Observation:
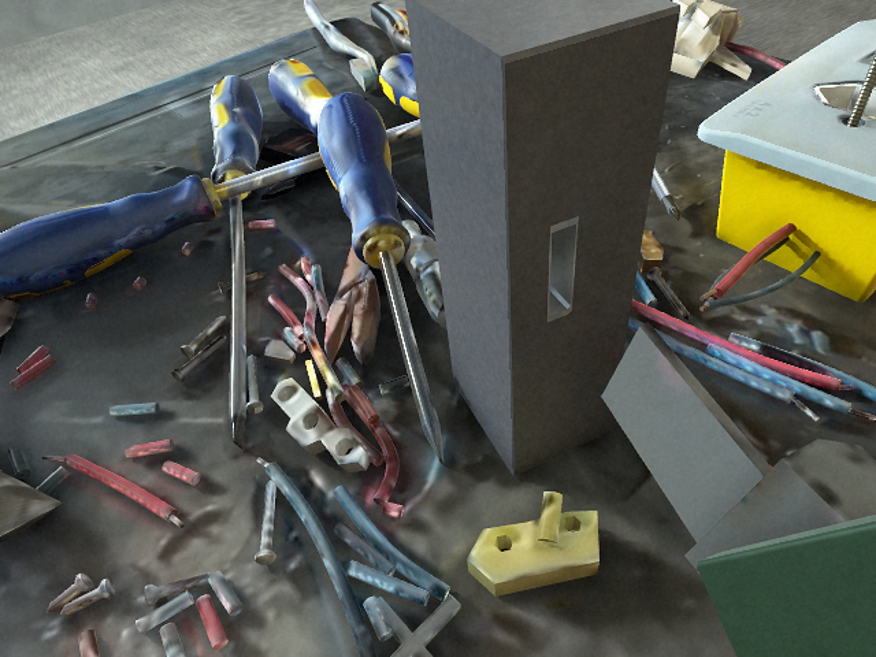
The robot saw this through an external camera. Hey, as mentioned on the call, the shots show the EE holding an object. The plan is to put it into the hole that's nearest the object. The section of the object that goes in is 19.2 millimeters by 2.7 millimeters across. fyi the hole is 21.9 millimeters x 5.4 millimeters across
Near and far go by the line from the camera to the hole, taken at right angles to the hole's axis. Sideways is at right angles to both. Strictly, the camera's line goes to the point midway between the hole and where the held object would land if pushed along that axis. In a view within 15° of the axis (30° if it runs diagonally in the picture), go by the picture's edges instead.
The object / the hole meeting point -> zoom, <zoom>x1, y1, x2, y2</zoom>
<zoom>320, 120, 820, 620</zoom>
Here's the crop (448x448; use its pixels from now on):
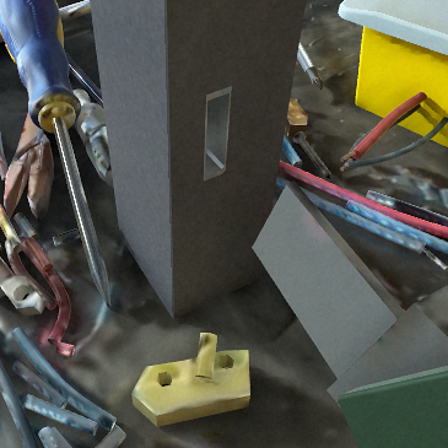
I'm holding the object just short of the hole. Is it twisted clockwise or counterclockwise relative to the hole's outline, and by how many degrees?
Clockwise, 14 degrees.
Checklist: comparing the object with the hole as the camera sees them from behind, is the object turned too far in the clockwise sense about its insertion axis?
Yes
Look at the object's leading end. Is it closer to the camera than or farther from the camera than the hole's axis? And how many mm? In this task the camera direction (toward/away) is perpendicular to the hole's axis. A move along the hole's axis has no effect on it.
Farther, 1 mm
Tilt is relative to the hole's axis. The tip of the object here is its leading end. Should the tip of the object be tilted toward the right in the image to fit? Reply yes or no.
no
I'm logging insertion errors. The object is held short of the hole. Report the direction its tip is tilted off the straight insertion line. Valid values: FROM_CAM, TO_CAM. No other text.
TO_CAM
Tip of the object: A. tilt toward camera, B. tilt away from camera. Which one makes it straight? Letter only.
B
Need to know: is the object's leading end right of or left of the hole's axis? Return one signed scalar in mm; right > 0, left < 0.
-3
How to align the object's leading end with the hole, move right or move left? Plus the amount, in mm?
Right, 3 mm
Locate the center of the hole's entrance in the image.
(216, 136)
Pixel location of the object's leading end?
(270, 214)
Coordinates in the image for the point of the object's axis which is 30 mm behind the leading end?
(374, 345)
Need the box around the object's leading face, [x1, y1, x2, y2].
[250, 180, 294, 245]
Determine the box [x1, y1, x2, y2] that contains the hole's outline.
[205, 93, 229, 175]
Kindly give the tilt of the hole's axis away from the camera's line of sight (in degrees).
51°
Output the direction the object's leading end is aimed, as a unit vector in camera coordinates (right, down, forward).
[-0.39, -0.69, 0.61]
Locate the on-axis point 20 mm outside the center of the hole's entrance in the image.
(271, 192)
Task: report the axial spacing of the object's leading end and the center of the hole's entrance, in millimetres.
23 mm
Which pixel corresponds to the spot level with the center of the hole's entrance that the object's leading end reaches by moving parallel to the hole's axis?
(209, 149)
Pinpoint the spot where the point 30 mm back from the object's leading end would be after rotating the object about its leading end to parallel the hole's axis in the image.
(385, 334)
